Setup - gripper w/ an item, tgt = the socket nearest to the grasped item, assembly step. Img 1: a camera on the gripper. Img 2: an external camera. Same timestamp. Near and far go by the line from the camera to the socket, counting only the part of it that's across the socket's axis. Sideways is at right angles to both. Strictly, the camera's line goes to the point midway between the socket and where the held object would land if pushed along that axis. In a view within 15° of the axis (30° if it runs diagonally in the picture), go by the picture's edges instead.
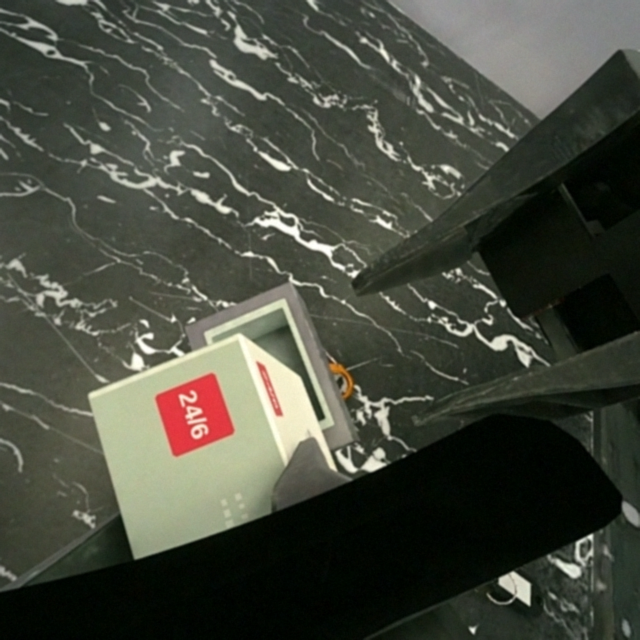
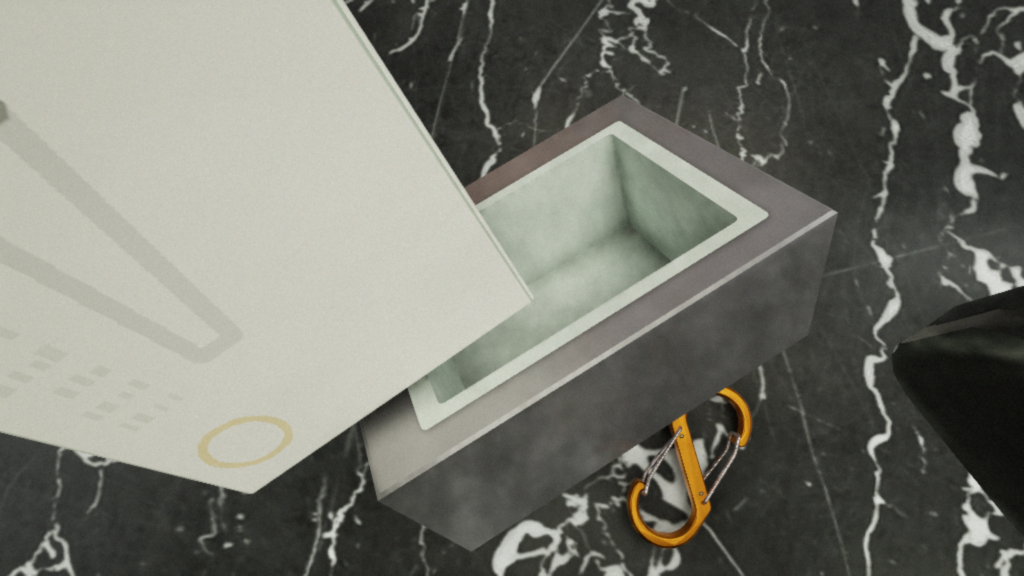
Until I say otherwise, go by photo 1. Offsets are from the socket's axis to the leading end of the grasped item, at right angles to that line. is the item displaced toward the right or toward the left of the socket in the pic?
toward the right
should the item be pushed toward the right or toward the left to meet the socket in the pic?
toward the left
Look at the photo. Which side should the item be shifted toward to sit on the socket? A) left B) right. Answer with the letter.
A
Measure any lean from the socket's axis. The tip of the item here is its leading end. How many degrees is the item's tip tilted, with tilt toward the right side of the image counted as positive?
-5°
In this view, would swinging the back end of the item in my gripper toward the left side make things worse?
No
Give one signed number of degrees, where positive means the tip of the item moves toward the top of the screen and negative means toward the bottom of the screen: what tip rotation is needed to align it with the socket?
-3
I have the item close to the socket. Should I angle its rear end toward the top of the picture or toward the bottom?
Top
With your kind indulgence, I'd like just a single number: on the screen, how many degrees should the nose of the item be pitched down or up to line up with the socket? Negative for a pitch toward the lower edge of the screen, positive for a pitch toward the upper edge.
-3°
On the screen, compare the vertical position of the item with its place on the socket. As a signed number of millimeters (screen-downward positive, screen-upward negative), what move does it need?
-31.3 mm
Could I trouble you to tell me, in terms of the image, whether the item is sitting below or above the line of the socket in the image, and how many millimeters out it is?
Below, 31.3 mm
